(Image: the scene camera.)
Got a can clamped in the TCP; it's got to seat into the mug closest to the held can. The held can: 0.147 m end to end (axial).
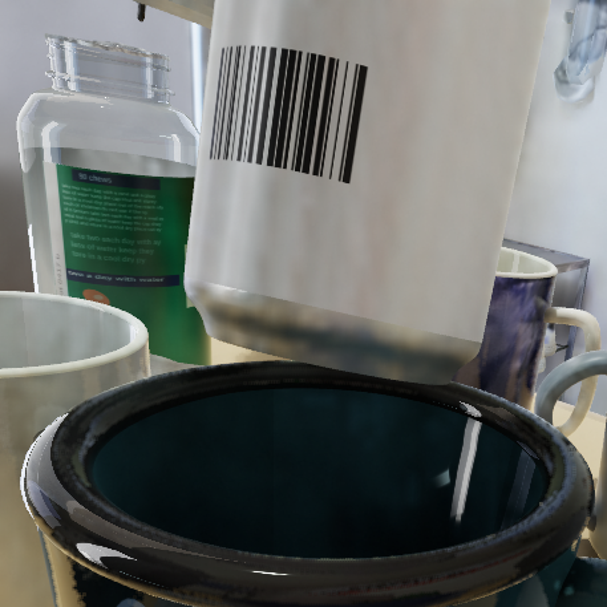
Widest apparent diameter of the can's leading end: 252 px
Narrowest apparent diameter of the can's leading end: 17 px
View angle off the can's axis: 86°
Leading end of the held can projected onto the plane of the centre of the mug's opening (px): (329, 431)
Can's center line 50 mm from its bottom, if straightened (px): (347, 56)

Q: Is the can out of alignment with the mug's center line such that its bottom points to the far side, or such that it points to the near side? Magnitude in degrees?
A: Near side, 14°

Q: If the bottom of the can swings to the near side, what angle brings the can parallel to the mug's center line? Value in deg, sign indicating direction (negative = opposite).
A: -14

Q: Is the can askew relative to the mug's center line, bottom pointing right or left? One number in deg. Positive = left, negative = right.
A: 6

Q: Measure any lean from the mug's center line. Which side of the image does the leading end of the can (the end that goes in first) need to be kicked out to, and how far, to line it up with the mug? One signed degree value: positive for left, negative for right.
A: -6°

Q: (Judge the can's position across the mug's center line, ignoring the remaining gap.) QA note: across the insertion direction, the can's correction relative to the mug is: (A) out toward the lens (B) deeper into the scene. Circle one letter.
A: A
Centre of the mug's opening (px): (332, 439)

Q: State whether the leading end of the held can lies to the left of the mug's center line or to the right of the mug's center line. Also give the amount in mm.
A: Left, 0.7 mm

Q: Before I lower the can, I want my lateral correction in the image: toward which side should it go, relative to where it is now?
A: The right.
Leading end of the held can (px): (332, 359)
